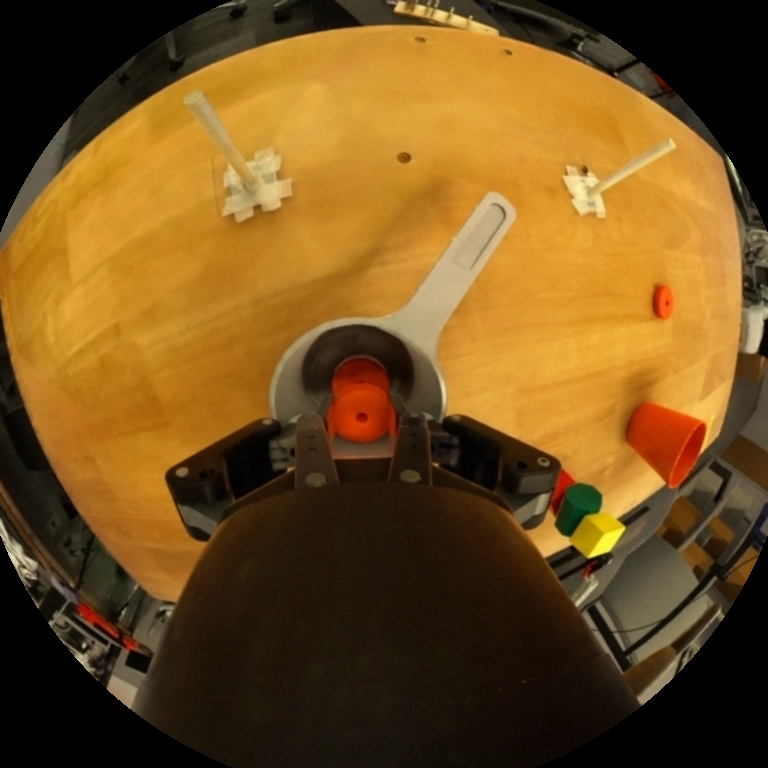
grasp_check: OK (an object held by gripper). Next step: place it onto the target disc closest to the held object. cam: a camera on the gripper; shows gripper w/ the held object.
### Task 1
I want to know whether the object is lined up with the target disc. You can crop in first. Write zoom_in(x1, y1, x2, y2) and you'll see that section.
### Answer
zoom_in(270, 290, 430, 450)
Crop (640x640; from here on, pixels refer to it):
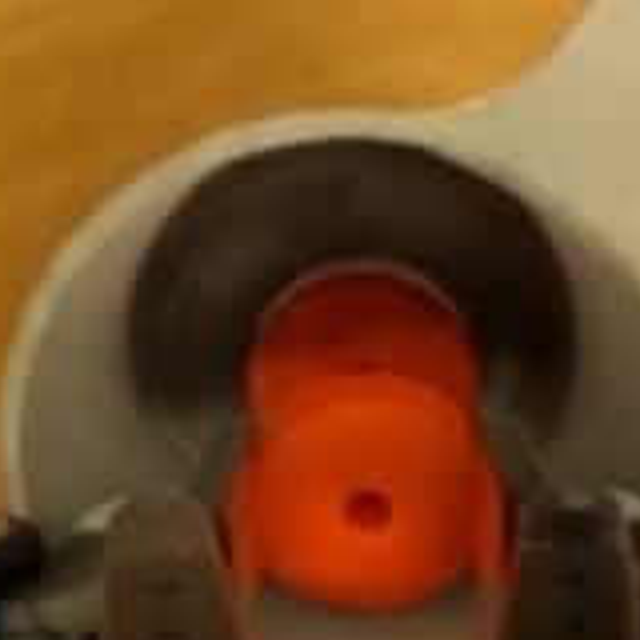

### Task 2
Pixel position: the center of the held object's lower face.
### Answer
(365, 478)

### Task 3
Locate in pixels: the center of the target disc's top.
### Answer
(362, 386)

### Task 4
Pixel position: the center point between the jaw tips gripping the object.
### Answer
(365, 481)

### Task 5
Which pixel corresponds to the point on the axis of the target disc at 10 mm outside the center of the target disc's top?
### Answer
(363, 409)

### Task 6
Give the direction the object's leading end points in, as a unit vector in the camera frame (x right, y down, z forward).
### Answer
[-0.09, -0.43, 0.90]

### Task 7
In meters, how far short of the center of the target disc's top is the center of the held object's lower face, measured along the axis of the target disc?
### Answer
0.0076 m

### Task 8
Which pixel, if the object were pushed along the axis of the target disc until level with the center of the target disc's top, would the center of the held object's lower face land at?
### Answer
(364, 459)

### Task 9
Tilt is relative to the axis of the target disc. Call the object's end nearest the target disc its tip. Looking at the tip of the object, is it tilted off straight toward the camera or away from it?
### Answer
Toward

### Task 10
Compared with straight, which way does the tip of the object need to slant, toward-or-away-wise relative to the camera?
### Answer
Away from the camera

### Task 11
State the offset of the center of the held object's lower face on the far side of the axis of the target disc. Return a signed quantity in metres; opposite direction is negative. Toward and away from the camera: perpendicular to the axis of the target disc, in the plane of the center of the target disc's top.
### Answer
0.0122

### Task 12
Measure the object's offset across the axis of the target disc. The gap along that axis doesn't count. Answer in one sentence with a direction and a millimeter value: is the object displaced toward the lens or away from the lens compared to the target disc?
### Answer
It is displaced 12.2 mm away from the lens.
